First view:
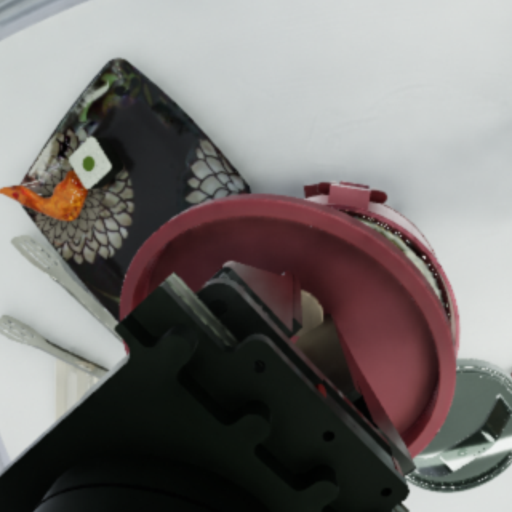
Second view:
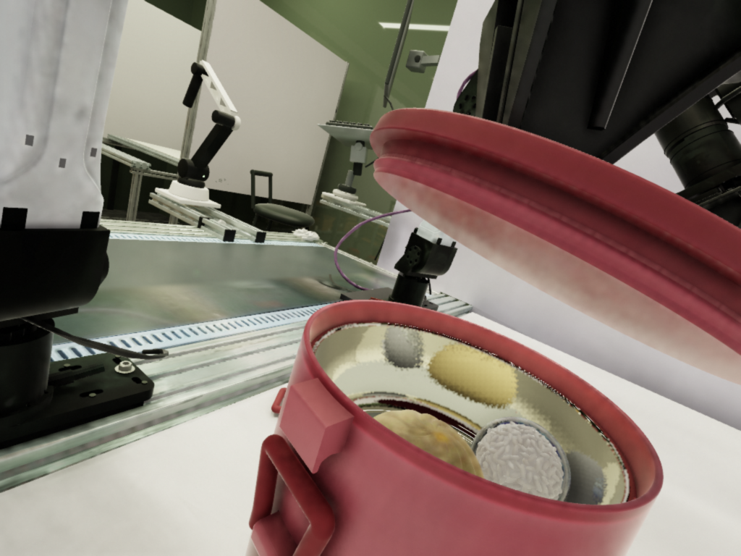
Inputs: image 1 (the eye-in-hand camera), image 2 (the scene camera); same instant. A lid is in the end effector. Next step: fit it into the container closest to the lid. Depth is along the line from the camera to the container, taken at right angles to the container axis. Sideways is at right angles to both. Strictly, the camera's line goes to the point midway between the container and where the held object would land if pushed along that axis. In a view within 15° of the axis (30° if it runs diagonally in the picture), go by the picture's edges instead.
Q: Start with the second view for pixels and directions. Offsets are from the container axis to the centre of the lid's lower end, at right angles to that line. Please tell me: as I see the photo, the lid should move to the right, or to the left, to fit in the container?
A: To the left
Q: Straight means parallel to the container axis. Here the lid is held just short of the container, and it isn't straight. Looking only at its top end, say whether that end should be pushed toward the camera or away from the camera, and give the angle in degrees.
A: Toward the camera, 11°
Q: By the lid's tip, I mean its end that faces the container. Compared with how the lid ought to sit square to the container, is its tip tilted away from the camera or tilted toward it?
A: Toward it
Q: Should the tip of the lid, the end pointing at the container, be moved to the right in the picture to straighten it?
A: Yes
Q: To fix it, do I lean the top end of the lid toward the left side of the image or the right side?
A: Left side
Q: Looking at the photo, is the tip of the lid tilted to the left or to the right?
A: To the left.
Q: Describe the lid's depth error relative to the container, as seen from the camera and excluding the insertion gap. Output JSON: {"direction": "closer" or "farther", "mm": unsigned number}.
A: {"direction": "closer", "mm": 16.4}
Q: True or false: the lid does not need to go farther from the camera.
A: False
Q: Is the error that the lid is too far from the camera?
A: No
